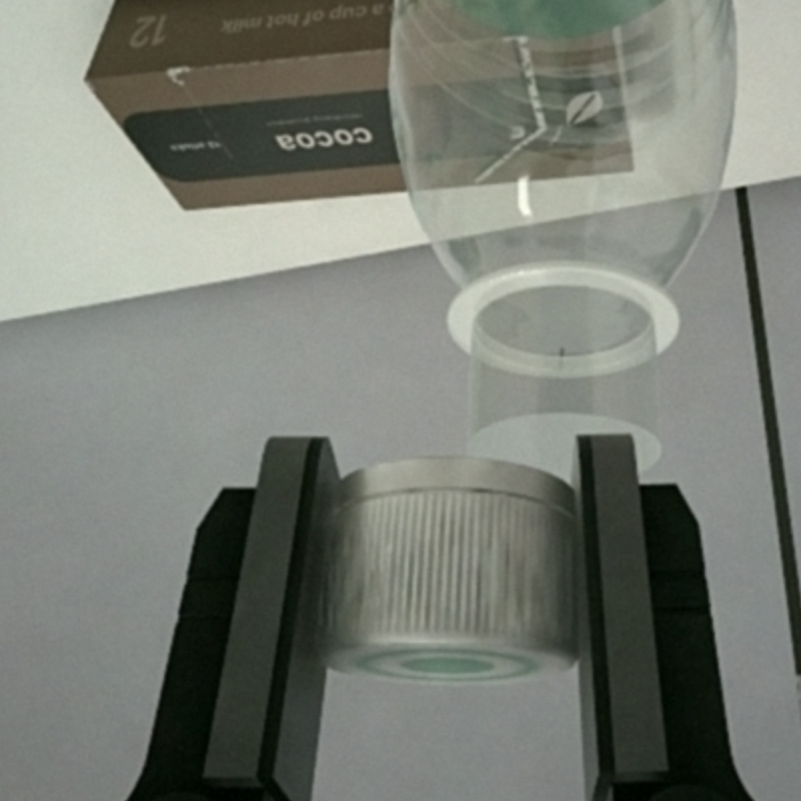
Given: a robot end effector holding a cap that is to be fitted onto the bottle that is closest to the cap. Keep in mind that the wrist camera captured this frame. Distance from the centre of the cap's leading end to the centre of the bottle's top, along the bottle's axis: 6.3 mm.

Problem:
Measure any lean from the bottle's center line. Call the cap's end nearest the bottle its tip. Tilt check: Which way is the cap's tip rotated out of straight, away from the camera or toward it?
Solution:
The tip is rotated 1.5° toward the camera.
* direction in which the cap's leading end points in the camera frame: [0.01, -0.83, 0.55]
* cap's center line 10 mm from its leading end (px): (452, 579)
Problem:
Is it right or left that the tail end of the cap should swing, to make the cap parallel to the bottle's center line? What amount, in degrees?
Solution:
0.2° left
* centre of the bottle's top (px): (563, 453)
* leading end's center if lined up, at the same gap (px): (564, 500)
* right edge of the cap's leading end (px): (576, 497)
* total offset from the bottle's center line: 13.6 mm
